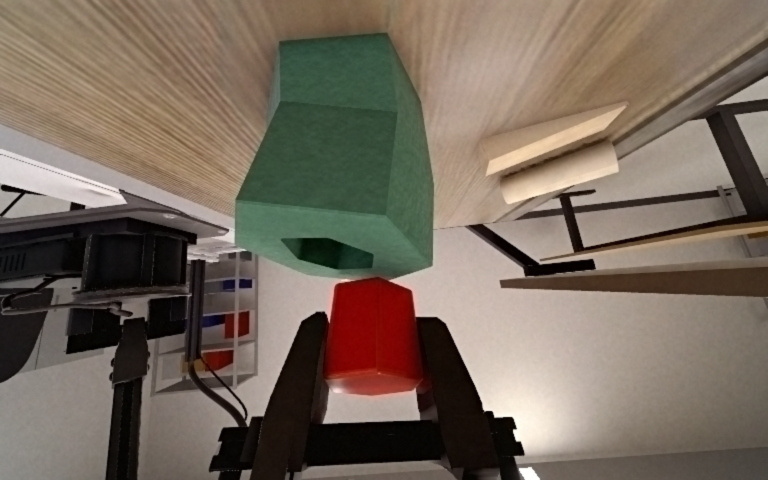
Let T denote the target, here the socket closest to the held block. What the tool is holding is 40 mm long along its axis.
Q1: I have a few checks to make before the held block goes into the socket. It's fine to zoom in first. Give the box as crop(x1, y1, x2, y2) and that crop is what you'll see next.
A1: crop(200, 160, 520, 480)
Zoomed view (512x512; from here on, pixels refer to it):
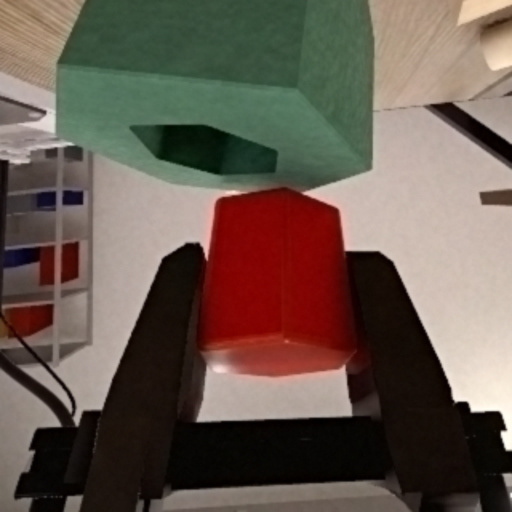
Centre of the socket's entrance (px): (212, 154)
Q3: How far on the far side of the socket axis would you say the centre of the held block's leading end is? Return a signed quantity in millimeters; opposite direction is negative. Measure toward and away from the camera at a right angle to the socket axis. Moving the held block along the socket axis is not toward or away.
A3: +17.8
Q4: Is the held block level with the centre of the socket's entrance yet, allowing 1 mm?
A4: No
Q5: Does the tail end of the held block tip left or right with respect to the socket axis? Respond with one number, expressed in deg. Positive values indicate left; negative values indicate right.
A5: -4
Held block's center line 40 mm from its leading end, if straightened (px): (261, 362)
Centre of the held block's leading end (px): (278, 219)
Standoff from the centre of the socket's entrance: 12.8 mm
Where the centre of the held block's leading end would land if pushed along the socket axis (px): (283, 182)
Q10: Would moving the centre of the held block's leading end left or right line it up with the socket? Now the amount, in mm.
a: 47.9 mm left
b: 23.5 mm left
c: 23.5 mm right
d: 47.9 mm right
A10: b
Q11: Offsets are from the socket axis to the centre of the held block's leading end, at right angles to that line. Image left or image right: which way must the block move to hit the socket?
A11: Image left
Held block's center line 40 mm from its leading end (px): (279, 361)
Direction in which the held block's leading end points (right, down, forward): [-0.03, -0.73, 0.69]
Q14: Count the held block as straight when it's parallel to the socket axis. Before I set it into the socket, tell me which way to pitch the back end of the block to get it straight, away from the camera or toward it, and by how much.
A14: Away from the camera by 19°
